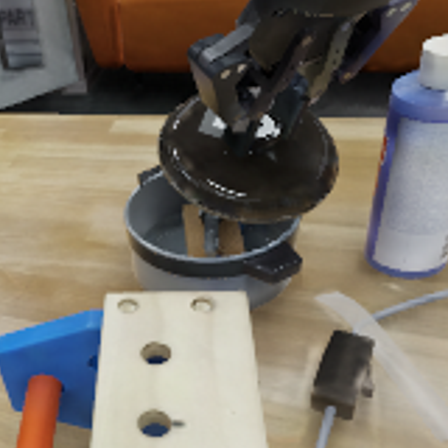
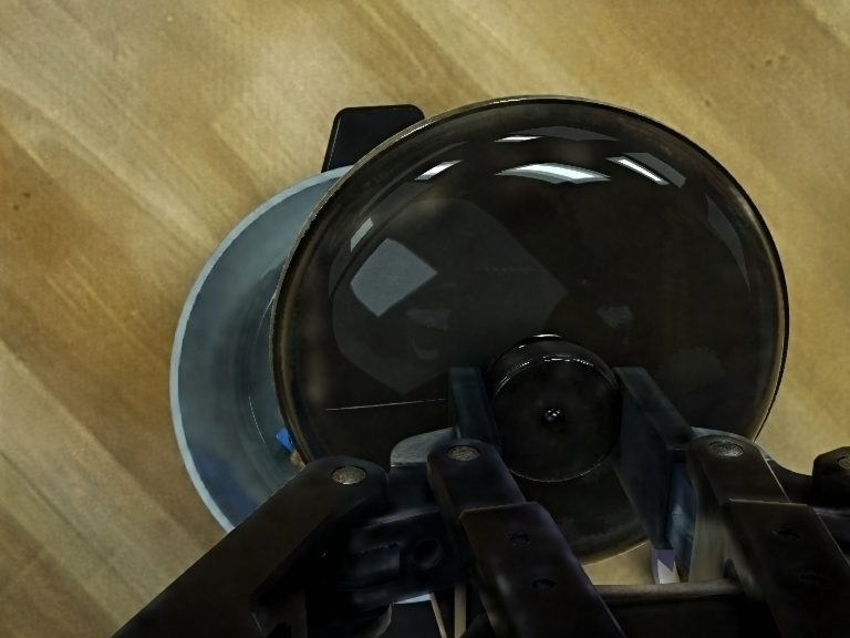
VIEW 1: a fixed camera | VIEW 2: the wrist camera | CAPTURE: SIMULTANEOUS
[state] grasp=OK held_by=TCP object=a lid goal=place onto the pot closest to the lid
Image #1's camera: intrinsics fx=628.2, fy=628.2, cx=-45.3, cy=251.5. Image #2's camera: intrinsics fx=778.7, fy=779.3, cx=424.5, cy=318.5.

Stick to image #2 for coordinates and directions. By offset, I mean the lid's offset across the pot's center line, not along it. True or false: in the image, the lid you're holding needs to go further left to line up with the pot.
True

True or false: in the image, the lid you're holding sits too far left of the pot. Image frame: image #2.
False

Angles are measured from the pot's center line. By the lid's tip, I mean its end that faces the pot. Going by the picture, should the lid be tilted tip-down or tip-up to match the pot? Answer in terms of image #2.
tip-down

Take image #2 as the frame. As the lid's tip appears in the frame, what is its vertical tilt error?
Tip tilted up

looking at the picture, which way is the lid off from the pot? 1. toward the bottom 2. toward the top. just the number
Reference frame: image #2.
2

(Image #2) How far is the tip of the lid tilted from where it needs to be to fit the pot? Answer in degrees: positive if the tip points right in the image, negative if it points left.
-2°
